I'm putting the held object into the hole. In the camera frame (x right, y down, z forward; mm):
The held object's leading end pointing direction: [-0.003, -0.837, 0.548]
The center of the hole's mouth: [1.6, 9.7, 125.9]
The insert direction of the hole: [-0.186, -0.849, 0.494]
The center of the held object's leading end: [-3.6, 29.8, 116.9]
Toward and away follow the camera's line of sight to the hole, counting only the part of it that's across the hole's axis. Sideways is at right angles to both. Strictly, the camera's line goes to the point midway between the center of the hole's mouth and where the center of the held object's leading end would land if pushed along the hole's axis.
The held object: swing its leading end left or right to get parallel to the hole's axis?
left
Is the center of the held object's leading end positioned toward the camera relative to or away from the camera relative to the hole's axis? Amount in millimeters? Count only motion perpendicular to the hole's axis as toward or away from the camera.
away, 1.8 mm
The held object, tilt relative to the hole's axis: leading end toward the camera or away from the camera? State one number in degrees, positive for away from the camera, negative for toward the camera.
+4
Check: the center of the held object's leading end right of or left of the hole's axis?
left
